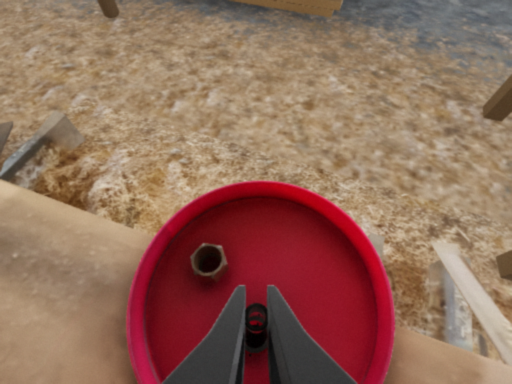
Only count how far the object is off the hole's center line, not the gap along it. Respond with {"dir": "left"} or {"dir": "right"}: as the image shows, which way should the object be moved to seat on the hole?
{"dir": "left"}
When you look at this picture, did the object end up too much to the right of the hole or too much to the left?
right
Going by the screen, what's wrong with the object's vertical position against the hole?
It's high
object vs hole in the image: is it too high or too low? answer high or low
high
